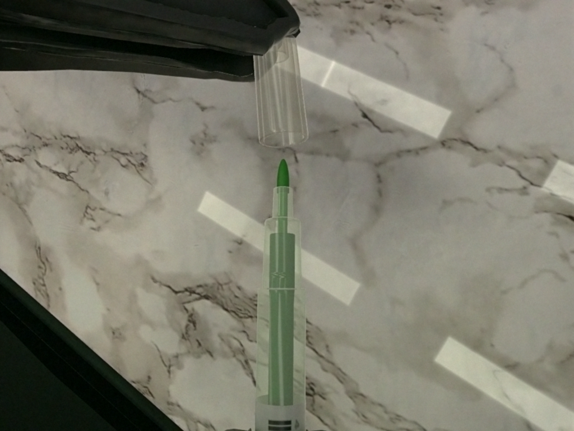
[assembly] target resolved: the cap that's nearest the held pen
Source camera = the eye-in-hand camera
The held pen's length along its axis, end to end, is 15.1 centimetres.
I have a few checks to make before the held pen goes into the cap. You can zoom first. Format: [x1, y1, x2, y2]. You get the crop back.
[190, 120, 370, 300]
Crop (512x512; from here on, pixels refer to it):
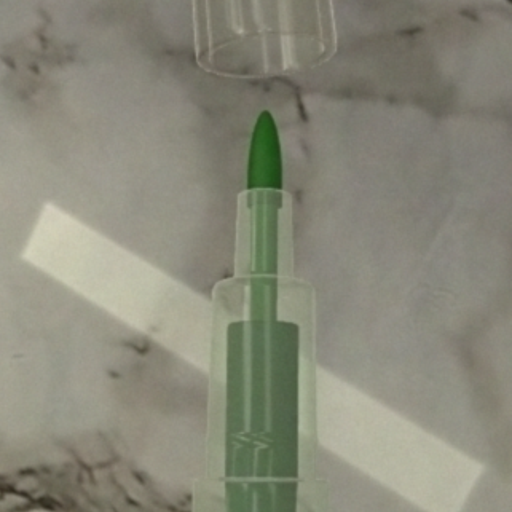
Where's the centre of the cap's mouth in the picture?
[267, 55]
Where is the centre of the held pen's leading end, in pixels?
[265, 109]
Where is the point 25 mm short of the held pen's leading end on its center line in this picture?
[261, 451]
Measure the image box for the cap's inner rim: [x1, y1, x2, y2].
[210, 35, 323, 73]
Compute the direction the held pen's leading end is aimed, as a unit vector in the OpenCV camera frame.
[0.01, -0.99, 0.15]
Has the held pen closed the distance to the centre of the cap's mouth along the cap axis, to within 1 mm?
No
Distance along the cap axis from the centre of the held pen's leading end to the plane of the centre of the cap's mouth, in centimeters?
0.42 cm
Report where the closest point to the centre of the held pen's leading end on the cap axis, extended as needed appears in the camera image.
[272, 109]
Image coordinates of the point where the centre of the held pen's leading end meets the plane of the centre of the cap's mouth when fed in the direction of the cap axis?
[260, 55]
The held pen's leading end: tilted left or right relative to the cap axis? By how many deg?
Right, 6°
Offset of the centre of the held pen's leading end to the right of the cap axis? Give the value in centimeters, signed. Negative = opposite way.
-0.05
